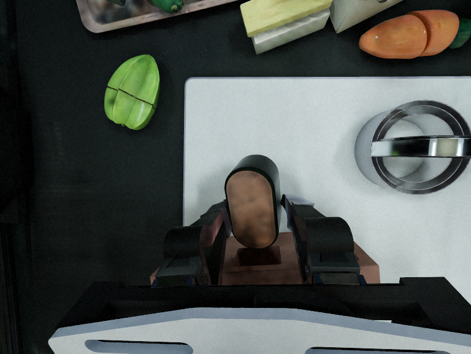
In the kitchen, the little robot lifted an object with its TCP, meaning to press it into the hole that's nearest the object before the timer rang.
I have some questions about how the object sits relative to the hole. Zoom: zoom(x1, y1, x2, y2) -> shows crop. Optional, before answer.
zoom(180, 140, 350, 310)
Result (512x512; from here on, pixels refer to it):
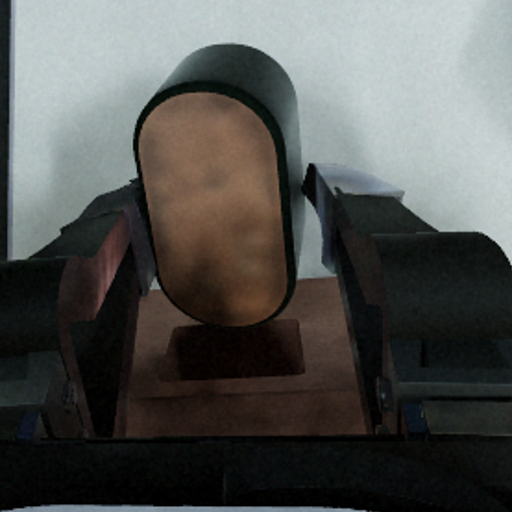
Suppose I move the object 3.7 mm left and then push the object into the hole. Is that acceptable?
Not yet. Swing the object's back end 16 degrees away from the camera, pivoting on its leading end. Roll it 10 degrees counterclockwise, as seen from its back end. Then make that move, and guide it straight in.
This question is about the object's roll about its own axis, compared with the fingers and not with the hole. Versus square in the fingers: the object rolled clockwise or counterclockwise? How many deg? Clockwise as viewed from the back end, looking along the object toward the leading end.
10 degrees clockwise
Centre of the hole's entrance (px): [233, 348]
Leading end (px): [239, 292]
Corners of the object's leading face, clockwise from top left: [223, 258], [274, 259], [258, 334], [200, 329]
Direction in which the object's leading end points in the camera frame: [0.14, 0.93, 0.35]
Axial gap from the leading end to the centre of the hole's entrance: 16.0 mm
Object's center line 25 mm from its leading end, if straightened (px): [229, 206]
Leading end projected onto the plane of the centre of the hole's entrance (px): [246, 346]
